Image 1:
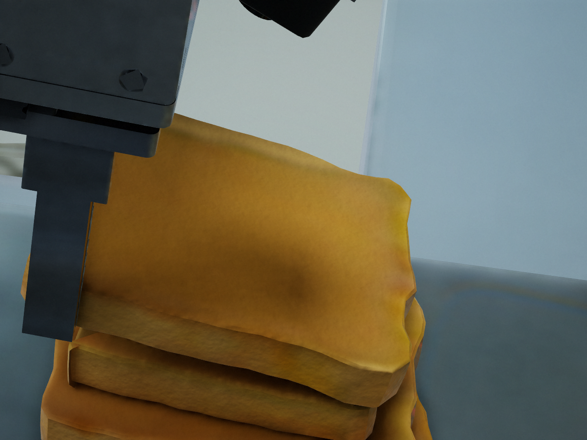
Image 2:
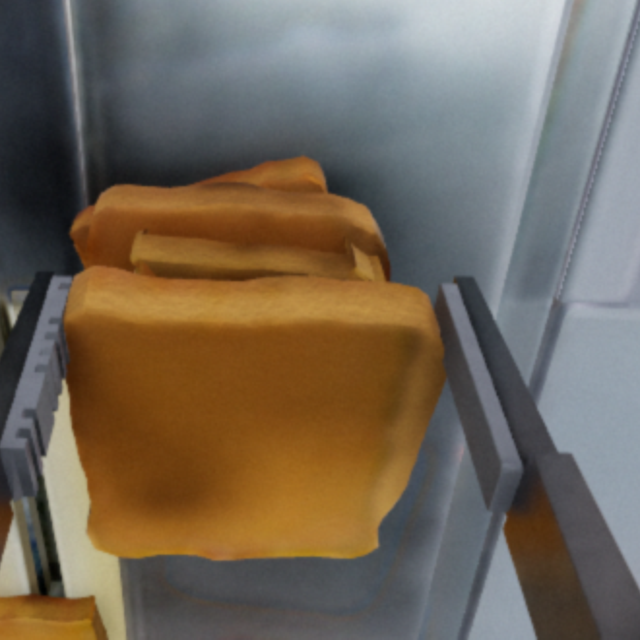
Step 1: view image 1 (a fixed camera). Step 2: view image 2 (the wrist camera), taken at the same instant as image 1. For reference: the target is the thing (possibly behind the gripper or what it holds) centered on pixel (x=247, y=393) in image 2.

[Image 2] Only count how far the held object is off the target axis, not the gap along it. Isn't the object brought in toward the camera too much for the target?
Yes
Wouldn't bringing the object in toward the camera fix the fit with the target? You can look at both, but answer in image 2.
No
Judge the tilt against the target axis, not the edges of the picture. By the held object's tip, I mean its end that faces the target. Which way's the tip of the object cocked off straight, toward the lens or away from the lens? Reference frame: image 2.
Toward
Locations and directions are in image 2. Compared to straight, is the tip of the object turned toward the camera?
Yes
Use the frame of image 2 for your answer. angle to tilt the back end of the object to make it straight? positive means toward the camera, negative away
+9.3°
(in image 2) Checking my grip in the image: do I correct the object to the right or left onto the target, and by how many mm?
Right, 1.3 mm
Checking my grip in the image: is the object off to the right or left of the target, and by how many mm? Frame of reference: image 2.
Left, 1.3 mm
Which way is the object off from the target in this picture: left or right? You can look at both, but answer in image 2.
left
